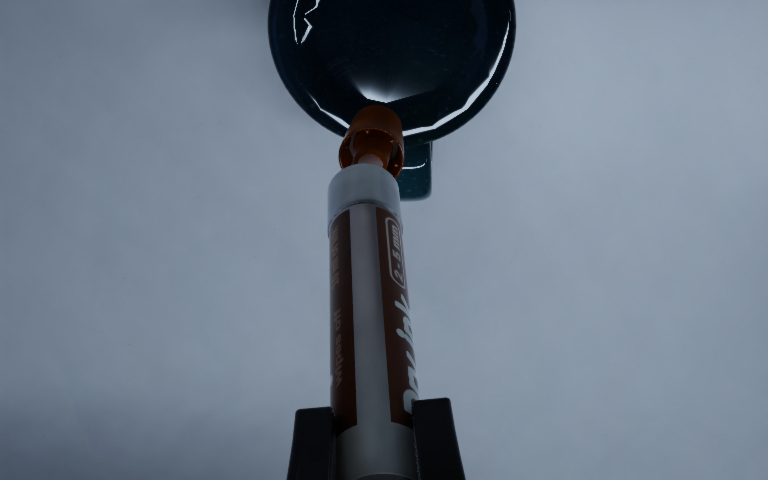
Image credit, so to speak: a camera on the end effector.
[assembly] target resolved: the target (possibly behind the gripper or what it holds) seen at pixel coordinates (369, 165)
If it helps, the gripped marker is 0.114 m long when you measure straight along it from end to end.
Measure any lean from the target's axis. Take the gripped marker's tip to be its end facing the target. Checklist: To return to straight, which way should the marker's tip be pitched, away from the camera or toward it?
The tip should be pitched 10° away from the camera.
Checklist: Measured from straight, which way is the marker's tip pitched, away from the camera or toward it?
The tip is pitched 10° toward the camera.
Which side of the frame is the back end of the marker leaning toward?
Right
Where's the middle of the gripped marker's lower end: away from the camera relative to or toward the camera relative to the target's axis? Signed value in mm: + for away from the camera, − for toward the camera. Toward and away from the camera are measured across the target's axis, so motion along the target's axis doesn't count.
0.2
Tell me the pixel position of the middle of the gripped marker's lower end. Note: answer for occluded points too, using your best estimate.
(363, 192)
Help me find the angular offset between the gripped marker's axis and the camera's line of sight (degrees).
36 degrees
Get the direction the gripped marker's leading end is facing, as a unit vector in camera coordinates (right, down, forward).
[-0.05, -0.62, 0.78]
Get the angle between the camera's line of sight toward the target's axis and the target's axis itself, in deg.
23 degrees
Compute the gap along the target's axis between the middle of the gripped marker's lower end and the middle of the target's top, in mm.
17.1 mm
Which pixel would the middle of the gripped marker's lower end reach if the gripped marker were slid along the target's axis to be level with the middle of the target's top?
(368, 166)
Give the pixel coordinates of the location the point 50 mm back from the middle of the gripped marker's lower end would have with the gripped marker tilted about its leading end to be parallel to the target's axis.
(342, 295)
